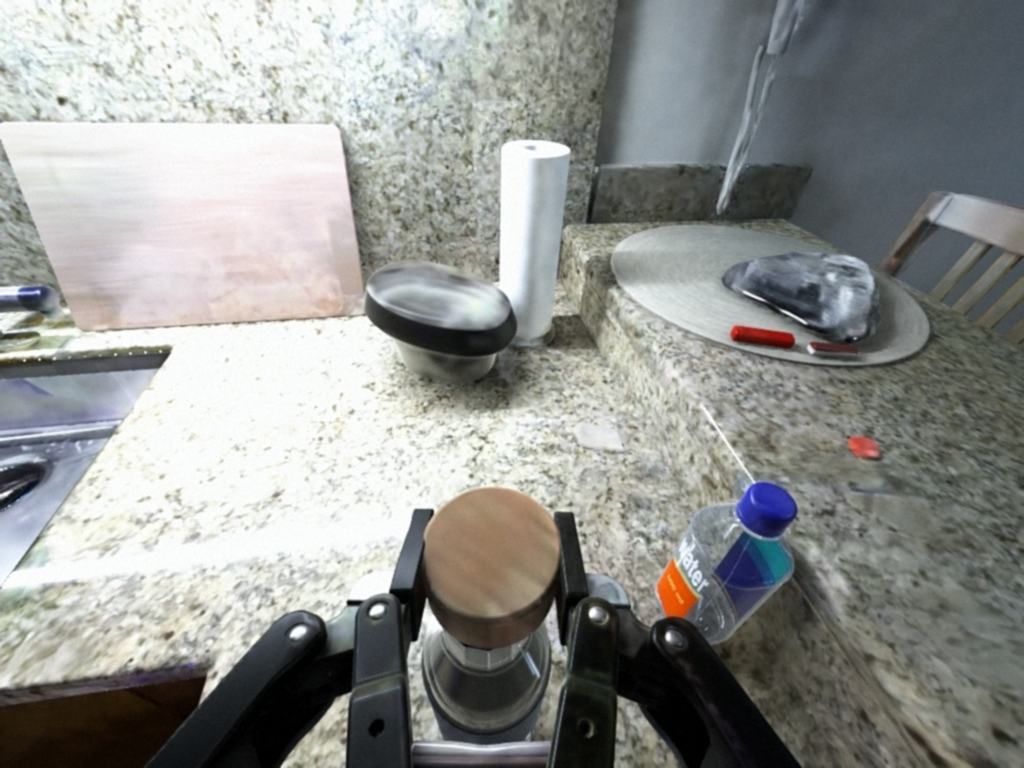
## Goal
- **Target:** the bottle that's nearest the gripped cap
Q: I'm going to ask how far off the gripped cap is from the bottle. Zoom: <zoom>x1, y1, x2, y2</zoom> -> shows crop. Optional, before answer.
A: <zoom>400, 390, 650, 640</zoom>
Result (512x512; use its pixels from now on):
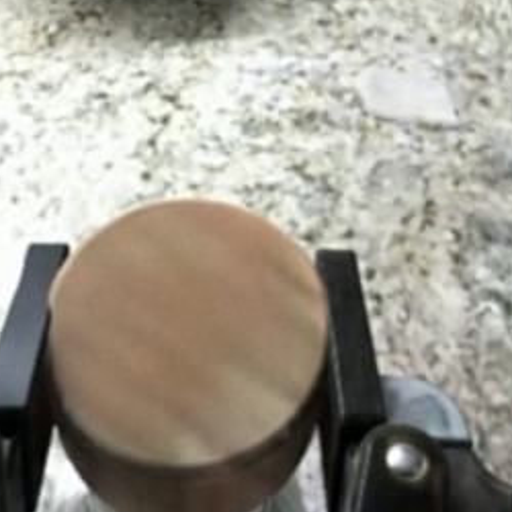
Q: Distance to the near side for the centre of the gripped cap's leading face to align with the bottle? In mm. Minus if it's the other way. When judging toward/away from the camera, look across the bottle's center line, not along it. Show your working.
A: Bottom at (187, 381), bottle at (175, 431)
Gap along the axis ≈ 33.9 mm
Pushed straight on, it lands at (187, 459)
Its miss has a component of 28.7 px to the near side
Scale that way ≈ 5.16 px/mm
Offset = 28.7 / 5.16 = 5.6 mm
Answer: -5.6
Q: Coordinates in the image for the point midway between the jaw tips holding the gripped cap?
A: (191, 279)
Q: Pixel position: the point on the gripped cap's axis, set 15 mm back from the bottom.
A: (187, 340)
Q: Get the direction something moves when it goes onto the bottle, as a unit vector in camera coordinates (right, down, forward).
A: [-0.03, 0.76, 0.65]
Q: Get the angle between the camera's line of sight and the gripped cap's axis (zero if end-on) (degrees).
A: 24
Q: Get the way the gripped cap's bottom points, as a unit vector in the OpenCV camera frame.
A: [-0.03, 0.75, 0.66]
